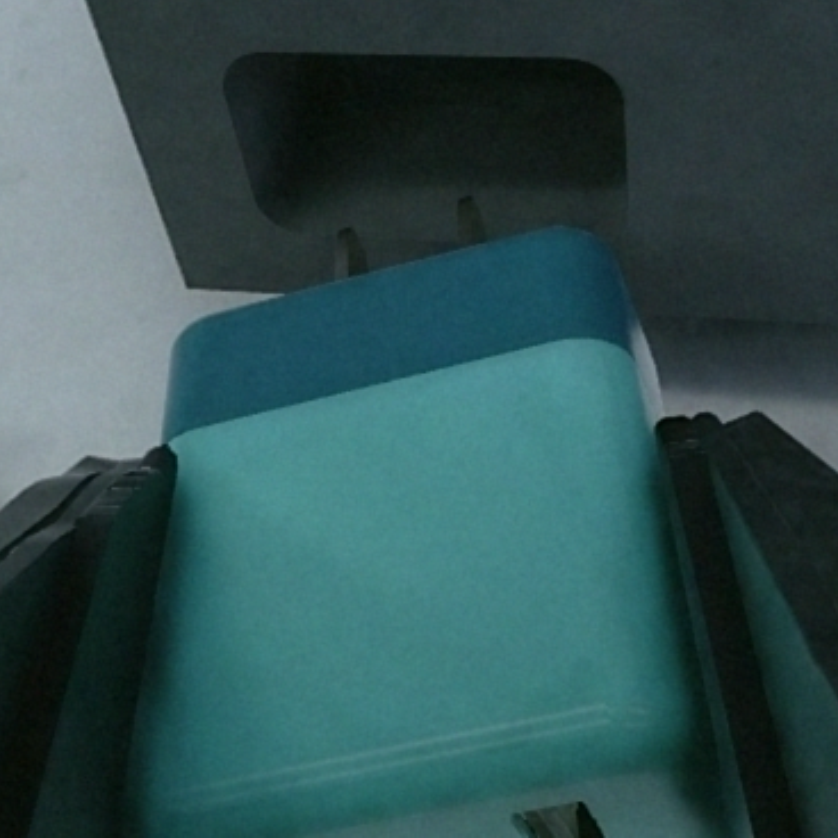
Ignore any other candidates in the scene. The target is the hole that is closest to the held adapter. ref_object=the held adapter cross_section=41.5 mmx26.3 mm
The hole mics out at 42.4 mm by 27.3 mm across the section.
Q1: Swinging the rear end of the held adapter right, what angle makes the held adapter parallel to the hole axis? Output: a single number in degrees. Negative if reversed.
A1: -13
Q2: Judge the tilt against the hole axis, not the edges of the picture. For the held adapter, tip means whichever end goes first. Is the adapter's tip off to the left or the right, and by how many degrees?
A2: The left, 13°
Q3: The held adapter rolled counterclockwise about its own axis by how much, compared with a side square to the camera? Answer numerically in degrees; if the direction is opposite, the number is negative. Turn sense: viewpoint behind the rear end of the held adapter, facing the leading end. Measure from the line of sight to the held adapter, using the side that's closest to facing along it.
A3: +17
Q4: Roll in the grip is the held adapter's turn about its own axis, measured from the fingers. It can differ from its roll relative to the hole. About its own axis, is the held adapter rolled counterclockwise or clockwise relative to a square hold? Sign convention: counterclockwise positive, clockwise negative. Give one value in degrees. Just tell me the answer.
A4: +10
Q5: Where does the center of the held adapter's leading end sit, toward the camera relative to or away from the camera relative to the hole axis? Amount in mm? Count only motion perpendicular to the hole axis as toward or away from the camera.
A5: Toward, 0.1 mm
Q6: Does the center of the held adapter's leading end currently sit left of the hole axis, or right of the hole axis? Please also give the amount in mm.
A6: Right, 0.1 mm
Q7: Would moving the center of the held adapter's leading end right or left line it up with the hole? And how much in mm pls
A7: Left, 0.1 mm
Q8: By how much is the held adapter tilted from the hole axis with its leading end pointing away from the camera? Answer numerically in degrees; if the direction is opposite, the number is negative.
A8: +3
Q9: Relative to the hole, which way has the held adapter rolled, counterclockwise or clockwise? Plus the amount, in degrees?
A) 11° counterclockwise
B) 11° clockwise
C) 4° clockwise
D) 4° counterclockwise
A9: A
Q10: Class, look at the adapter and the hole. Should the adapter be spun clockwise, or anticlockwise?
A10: clockwise
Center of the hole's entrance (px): (427, 153)
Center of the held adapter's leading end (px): (411, 222)
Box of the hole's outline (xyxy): [211, 51, 630, 249]
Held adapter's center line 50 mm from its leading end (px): (434, 702)
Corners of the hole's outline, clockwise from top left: (211, 51), (622, 59), (630, 249), (264, 233)
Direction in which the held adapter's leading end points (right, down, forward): [-0.06, -0.67, 0.74]
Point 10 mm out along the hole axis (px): (410, 220)
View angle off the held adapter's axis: 47°
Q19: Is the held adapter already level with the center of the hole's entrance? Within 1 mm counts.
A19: No
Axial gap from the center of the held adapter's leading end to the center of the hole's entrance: 10.3 mm
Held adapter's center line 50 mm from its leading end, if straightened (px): (287, 695)
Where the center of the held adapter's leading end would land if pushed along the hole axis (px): (429, 153)
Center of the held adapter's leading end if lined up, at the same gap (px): (409, 223)
